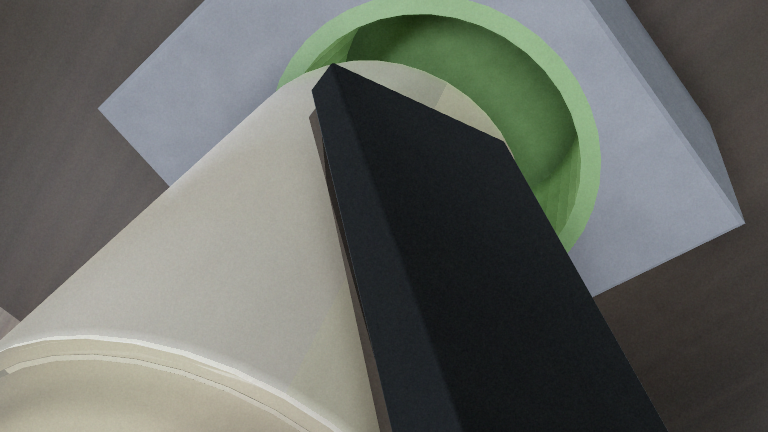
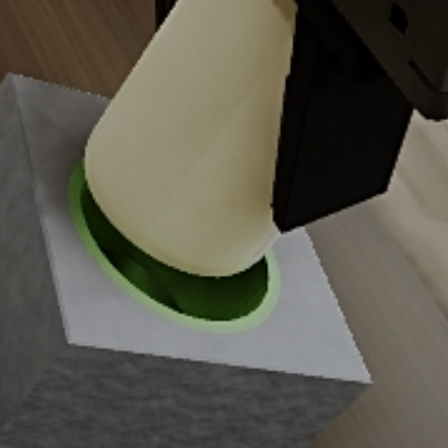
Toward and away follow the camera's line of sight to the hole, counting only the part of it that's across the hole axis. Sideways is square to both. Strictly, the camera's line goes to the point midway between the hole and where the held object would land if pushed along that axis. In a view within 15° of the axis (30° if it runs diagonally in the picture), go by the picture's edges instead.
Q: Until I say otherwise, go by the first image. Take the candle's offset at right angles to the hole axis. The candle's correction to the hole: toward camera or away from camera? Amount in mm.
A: Toward camera, 8.3 mm.
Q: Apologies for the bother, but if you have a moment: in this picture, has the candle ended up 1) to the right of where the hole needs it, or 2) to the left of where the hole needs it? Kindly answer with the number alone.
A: 2
